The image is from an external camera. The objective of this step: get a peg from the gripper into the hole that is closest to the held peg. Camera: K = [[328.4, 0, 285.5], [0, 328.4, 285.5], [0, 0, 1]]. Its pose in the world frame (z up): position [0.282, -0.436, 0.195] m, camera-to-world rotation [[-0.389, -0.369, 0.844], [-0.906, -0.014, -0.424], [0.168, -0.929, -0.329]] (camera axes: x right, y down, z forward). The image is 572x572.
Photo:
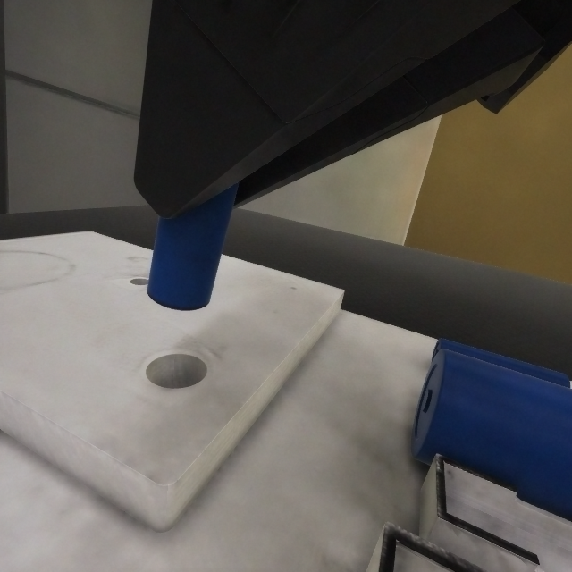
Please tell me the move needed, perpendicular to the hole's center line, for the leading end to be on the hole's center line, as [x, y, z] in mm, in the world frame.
[3.4, -1.3, 0.0]
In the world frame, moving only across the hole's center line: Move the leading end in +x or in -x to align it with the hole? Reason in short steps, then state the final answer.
Move right ≈ 0.8 mm, along [-0.14, -0.99, 0.00]
Move away from the camera ≈ 3.5 mm, along [0.99, -0.14, 0.00]
x: 0.8 × -0.14 + 3.5 × 0.99 = 3.4 mm
Answer: +x
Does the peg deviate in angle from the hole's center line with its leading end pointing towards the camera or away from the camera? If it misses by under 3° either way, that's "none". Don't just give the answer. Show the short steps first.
If it were straight, the peg would be seen about 67° from end-on
It's seen about 62° from end-on
Its tail end leans 67 - 62 = 5° towards the camera, so its leading end points away from the camera
Answer: Away
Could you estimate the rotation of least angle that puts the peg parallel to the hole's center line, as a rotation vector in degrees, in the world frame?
[-6, 6, 0]
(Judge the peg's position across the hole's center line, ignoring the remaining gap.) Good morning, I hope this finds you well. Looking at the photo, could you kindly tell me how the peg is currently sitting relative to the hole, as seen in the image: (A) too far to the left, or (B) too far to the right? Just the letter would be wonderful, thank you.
A
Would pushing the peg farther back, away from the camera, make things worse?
No
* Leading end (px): (179, 295)
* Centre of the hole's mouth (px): (177, 369)
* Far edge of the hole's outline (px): (178, 353)
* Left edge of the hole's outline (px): (146, 369)
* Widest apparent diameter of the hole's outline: 61 px
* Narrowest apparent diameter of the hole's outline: 34 px
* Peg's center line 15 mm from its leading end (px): (190, 242)
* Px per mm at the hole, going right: 3.5
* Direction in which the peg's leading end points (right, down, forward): [-0.30, 0.88, 0.37]
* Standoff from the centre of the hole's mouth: 25.3 mm
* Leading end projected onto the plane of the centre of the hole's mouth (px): (173, 376)
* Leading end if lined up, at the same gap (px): (182, 290)
